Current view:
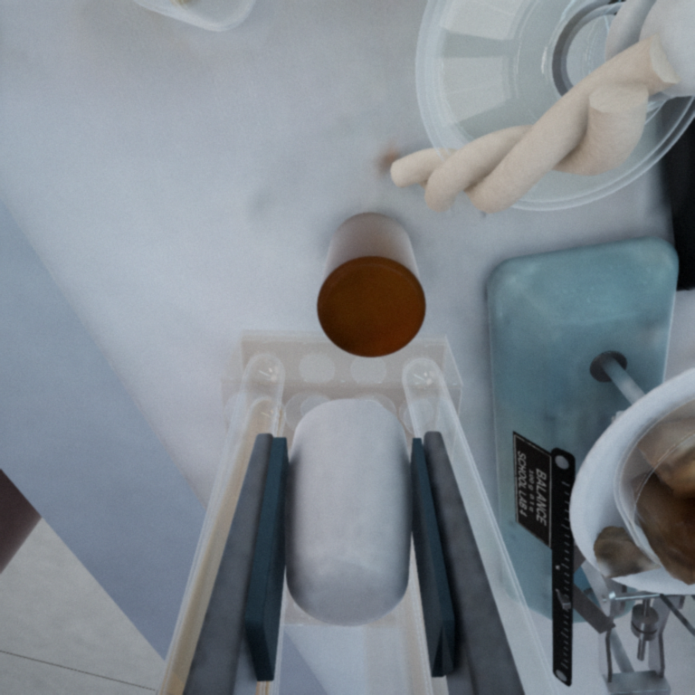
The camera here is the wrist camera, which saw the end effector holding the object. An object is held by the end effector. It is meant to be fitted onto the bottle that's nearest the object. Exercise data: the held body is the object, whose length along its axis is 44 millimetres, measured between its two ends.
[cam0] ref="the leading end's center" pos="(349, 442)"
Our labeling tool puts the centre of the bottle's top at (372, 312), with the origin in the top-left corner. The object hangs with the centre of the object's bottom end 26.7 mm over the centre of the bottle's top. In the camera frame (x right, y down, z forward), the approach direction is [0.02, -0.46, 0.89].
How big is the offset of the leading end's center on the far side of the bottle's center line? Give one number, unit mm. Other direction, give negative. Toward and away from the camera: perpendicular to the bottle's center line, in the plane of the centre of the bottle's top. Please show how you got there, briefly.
Leading end at (349, 442), bottle at (372, 312)
Gap along the axis ≈ 26.7 mm
Pushed straight on, it lands at (351, 388)
Its miss has a component of 75.2 px away from the camera
Scale that way ≈ 2.96 px/mm
Offset = 75.2 / 2.96 = 25.4 mm
So: 25.4
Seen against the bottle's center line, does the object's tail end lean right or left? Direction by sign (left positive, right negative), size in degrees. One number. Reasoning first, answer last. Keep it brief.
Leading end at (349, 442)
30 mm back along its center line: (347, 538)
If it were straight, that would be at (348, 531)
The difference has a component of 0.4 px left
At about 4.71 px/mm, that's 0.4 / 4.71 = 0.1 mm
Its tail end leans asin(0.1 / 30) = 0° that way
So: 0
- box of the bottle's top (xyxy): [321, 262, 423, 358]
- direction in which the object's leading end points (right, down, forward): [0.02, -0.53, 0.85]
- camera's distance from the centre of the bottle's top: 14.6 cm
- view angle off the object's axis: 42 degrees
